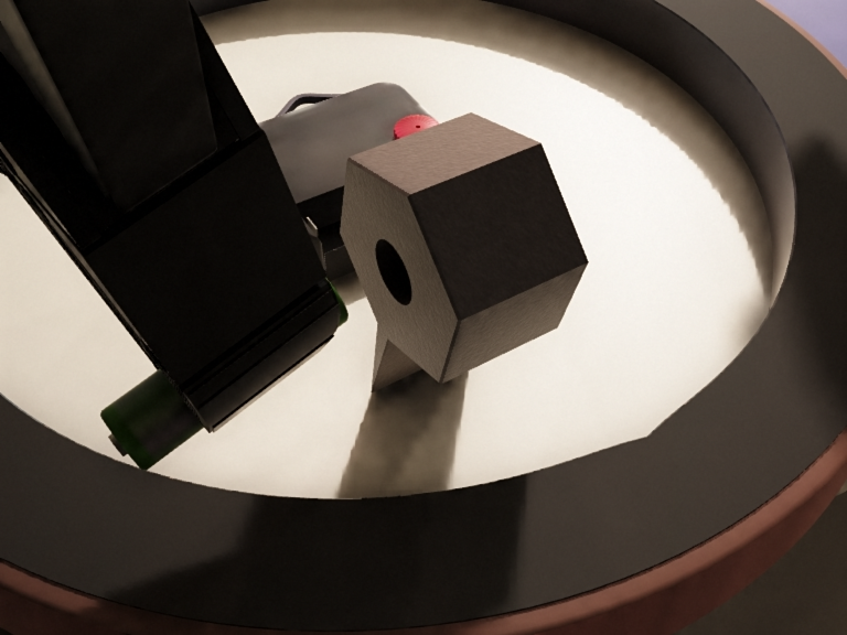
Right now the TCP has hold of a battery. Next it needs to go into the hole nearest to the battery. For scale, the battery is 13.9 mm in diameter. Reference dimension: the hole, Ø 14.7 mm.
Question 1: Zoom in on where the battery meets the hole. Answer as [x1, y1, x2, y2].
[10, 70, 500, 560]
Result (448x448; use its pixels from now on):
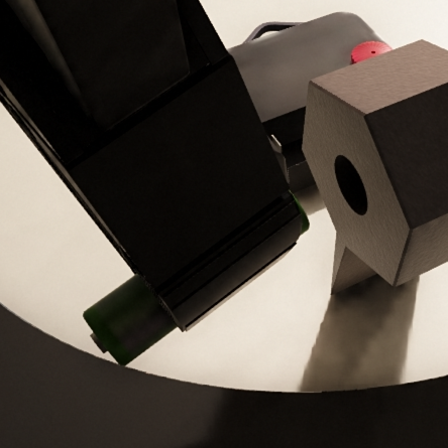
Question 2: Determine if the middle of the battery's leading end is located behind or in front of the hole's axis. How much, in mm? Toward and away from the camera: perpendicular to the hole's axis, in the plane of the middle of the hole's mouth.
In front, 3.6 mm
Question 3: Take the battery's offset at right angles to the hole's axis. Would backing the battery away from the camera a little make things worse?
No
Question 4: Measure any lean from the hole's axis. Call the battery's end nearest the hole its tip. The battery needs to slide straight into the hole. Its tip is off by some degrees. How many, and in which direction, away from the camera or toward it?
6 degrees, toward the camera.
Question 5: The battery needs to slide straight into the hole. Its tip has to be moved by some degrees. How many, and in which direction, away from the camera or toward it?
6 degrees, away from the camera.
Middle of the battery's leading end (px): [292, 201]
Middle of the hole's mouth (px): [350, 185]
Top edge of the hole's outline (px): [338, 155]
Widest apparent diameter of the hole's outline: 65 px
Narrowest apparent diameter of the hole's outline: 23 px
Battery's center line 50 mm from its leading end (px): [97, 343]
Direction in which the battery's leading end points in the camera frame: [0.77, -0.59, 0.25]
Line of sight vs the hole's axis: 69 degrees
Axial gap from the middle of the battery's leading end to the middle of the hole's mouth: 15.3 mm
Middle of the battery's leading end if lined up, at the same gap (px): [291, 210]
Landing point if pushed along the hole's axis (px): [353, 176]
